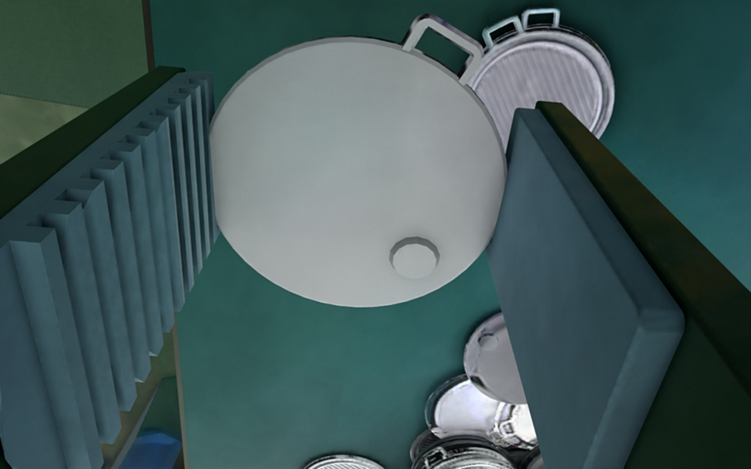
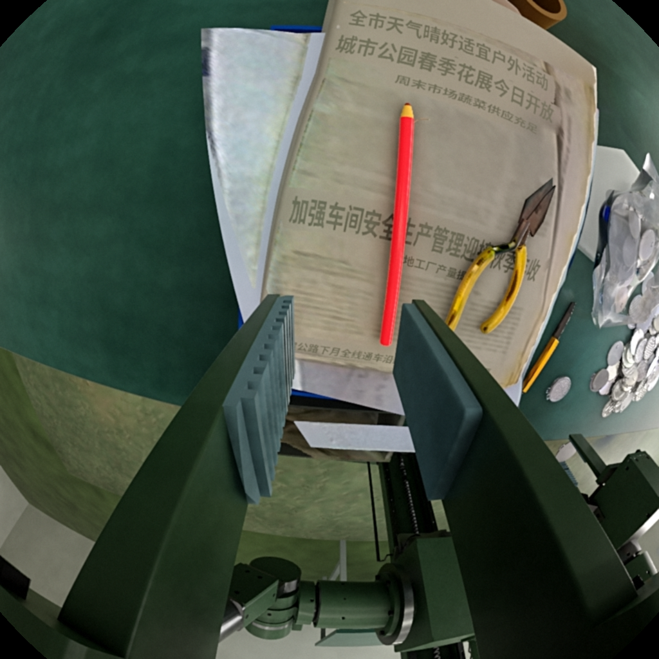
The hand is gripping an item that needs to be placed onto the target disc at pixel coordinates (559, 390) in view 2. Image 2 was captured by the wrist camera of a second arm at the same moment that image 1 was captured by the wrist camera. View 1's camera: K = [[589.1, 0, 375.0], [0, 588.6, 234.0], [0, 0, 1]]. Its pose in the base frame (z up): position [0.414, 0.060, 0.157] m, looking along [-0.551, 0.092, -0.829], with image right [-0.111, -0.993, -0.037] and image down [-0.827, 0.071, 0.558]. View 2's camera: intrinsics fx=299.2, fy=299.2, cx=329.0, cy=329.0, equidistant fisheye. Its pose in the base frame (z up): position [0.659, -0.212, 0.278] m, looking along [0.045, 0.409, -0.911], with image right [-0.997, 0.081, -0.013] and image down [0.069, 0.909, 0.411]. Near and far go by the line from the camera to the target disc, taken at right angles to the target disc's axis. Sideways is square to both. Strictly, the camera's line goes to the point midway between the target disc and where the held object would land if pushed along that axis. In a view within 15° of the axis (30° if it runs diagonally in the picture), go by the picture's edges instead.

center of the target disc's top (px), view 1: (532, 101)
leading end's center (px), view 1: (362, 174)
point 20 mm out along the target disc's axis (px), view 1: (547, 132)
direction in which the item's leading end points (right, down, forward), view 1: [0.05, -0.55, 0.83]
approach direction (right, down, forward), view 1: [0.04, -0.56, 0.83]
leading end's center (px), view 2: (566, 450)
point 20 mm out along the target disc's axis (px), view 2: (566, 398)
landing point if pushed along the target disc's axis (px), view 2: (539, 414)
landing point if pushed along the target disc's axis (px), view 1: (379, 25)
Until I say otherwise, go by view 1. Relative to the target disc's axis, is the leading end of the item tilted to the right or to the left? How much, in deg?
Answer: right, 1°
